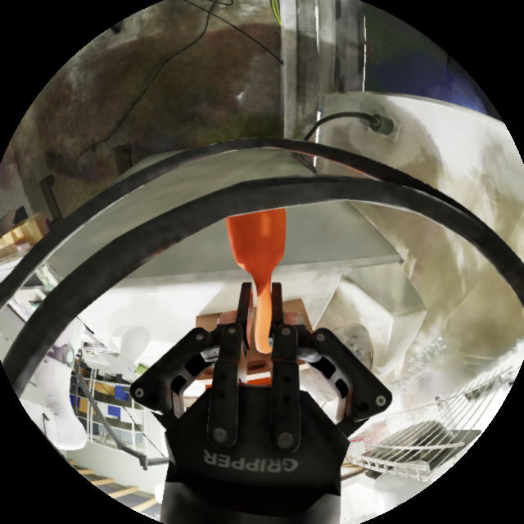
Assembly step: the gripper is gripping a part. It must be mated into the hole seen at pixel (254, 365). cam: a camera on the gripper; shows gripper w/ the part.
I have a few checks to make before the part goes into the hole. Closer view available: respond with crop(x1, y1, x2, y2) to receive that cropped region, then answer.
crop(210, 300, 310, 400)
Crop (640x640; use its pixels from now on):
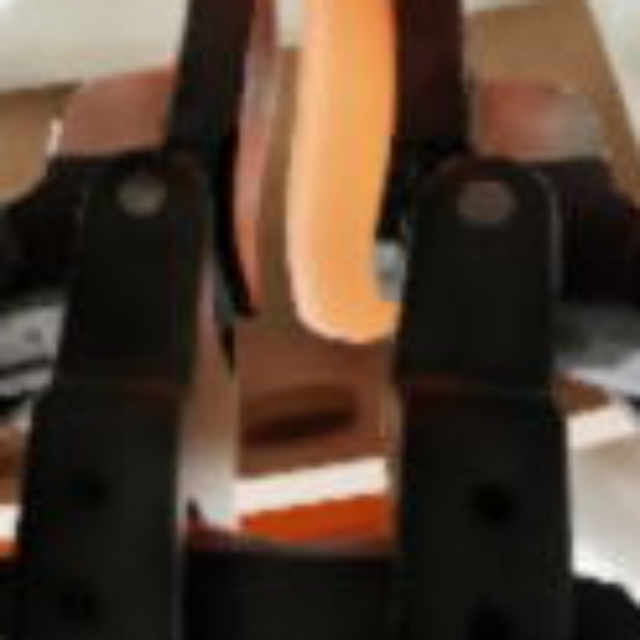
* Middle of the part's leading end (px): (366, 324)
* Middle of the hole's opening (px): (287, 415)
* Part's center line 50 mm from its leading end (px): (351, 158)
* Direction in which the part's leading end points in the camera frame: [0.06, 0.82, 0.57]
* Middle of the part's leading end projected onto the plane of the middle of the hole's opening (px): (369, 349)
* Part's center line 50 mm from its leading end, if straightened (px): (349, 210)

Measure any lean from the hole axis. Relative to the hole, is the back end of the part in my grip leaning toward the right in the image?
Yes

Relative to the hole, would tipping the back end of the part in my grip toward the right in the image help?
No

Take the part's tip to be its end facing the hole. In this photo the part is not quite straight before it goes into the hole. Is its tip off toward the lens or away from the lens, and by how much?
Toward the lens, 9.6°

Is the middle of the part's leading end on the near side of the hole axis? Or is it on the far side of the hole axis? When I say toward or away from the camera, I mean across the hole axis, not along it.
Far side

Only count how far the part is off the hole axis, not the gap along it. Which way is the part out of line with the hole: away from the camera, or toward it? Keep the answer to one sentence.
It is out of line away from the camera.
